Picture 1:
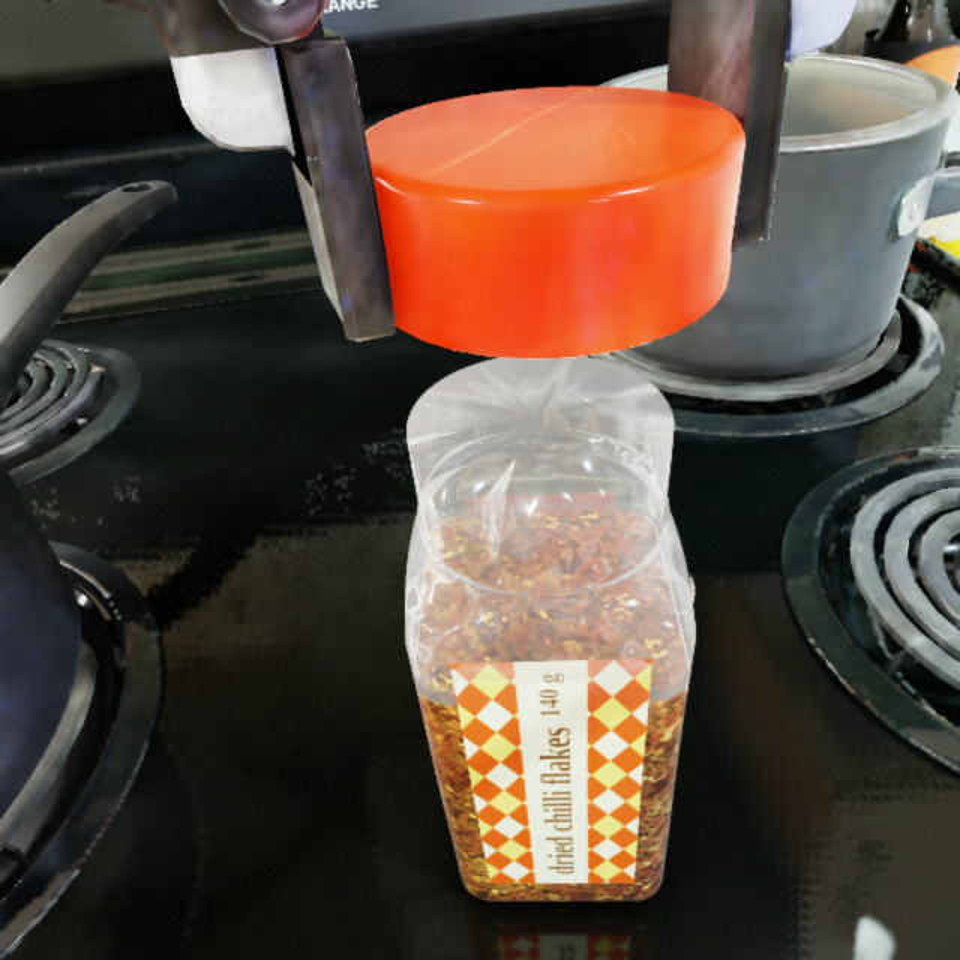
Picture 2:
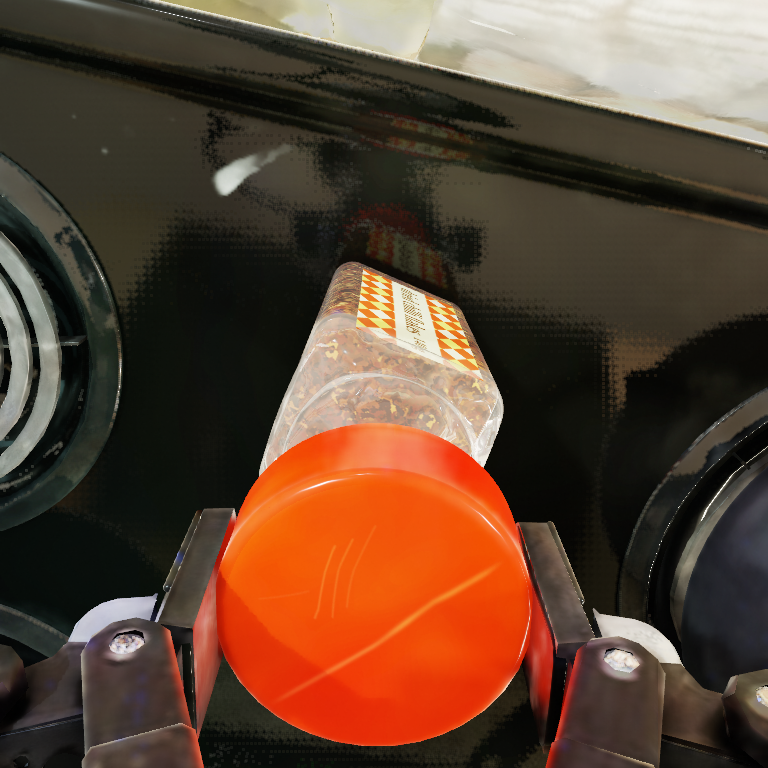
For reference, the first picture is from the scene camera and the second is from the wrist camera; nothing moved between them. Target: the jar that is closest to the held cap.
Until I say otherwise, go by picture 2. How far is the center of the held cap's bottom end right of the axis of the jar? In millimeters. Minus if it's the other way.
-0.2

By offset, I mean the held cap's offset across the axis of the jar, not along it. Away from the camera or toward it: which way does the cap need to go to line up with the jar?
away

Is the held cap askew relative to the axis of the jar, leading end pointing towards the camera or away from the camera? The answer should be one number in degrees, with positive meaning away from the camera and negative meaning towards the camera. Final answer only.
1

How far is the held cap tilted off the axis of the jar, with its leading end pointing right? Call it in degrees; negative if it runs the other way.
0

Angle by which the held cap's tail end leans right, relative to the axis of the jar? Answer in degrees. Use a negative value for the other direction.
0

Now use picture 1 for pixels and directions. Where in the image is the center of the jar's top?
(538, 417)

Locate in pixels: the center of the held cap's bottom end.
(546, 274)

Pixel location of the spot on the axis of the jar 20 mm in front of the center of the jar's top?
(534, 321)

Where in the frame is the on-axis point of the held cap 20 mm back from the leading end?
(544, 142)

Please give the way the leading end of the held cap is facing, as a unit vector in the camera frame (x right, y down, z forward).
[0.07, 0.78, 0.63]

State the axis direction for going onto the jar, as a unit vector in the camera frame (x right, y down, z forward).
[0.08, 0.78, 0.62]

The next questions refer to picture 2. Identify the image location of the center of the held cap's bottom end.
(375, 554)

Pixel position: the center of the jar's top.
(378, 505)

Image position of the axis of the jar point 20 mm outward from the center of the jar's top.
(376, 549)

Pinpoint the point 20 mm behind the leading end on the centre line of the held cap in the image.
(372, 614)

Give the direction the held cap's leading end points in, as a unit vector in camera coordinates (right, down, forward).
[0.01, -0.31, 0.95]

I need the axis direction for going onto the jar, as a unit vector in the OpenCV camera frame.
[0.01, -0.32, 0.95]

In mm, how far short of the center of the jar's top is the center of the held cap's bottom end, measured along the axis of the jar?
30.6 mm

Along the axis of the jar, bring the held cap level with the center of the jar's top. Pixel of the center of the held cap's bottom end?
(377, 485)

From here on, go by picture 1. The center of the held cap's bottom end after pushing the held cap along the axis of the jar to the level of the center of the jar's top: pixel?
(550, 431)

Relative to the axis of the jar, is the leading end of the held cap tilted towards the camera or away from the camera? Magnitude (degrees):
away, 1°

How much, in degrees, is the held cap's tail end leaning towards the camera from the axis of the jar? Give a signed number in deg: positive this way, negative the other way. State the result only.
1
